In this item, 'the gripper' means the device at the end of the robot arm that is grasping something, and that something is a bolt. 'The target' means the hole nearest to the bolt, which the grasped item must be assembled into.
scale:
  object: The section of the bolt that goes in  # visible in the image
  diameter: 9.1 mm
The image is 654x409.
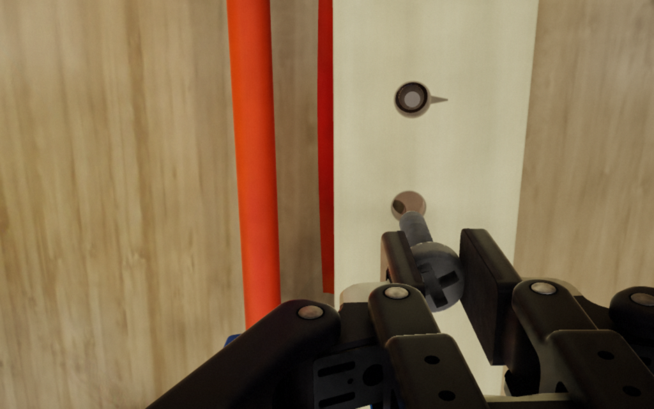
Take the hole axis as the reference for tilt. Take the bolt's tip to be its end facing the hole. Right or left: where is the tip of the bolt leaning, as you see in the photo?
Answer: left
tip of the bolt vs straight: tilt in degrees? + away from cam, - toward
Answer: -3°
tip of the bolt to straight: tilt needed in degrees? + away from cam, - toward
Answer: +3°
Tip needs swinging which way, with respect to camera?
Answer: Away from the camera.
